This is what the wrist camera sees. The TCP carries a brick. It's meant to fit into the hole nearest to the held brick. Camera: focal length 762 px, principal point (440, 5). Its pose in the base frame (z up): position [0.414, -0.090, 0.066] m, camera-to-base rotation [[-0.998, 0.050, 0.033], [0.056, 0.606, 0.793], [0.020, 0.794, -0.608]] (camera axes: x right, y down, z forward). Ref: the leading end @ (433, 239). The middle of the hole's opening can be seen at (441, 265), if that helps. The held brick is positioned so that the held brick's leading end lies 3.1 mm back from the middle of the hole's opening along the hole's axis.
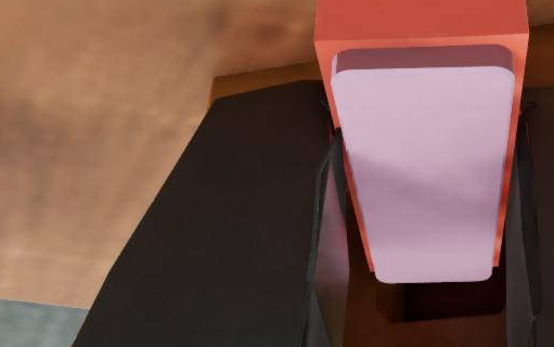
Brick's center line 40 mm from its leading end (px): (424, 56)
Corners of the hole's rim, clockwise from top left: (378, 222), (504, 208), (511, 312), (374, 324)
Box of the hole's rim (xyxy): [374, 208, 511, 324]
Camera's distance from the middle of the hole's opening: 10.1 cm
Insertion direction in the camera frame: [0.25, 0.59, 0.77]
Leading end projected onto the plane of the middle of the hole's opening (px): (439, 247)
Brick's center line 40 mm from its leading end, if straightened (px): (312, 71)
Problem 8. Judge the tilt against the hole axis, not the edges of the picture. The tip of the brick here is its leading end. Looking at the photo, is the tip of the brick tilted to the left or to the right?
To the left.
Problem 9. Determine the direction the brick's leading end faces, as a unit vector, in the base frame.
[0.04, 1.00, 0.01]
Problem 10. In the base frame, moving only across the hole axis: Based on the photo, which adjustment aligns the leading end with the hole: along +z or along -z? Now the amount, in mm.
+z, 2.2 mm
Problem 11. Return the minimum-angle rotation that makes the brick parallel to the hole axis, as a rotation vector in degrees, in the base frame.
[-1, 0, 14]
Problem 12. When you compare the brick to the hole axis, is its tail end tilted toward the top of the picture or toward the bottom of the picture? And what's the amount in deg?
Up, 1°
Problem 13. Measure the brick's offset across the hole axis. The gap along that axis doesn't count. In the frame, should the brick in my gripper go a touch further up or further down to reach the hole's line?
down
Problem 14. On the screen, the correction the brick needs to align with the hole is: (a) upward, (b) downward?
(b) downward
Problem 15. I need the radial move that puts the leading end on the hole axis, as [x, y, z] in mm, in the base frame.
[-0.1, 0.0, 2.2]
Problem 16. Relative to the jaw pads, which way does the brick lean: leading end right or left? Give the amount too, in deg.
0°
